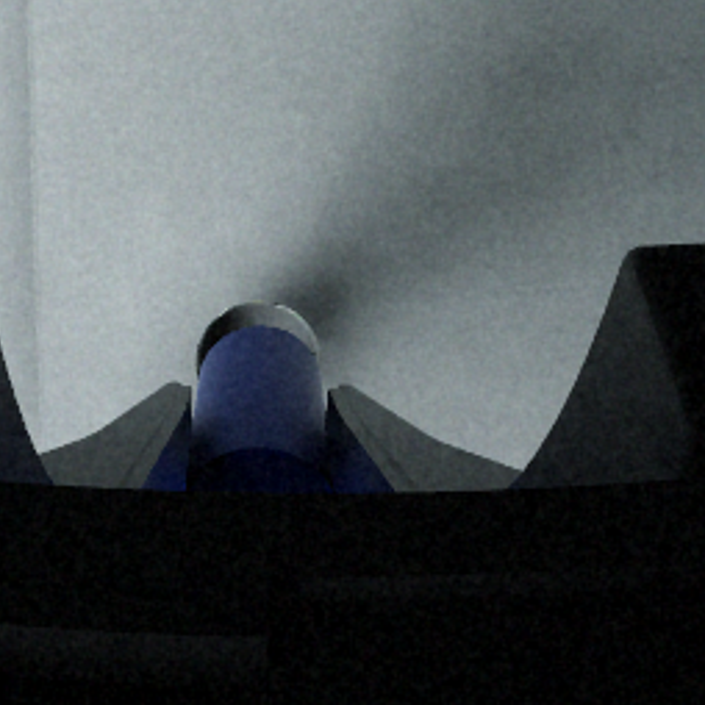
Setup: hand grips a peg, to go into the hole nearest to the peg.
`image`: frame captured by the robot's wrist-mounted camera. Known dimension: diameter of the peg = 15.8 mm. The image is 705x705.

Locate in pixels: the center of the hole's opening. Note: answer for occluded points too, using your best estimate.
(258, 361)
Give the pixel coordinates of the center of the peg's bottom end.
(260, 381)
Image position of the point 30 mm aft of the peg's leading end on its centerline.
(259, 458)
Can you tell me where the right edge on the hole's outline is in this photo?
(320, 361)
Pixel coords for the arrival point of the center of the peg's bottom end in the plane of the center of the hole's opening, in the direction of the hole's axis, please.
(258, 378)
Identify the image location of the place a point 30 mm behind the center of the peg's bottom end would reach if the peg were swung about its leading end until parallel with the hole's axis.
(263, 392)
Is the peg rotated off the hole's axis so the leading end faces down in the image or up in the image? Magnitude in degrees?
up, 14.7 degrees
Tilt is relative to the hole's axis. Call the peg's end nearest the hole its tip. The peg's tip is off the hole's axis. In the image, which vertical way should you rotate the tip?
Down
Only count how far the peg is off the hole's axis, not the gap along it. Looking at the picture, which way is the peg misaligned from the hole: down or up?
Down
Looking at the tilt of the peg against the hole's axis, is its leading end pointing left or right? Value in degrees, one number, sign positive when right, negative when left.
1.0
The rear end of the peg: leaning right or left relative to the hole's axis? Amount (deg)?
left, 1.0 degrees
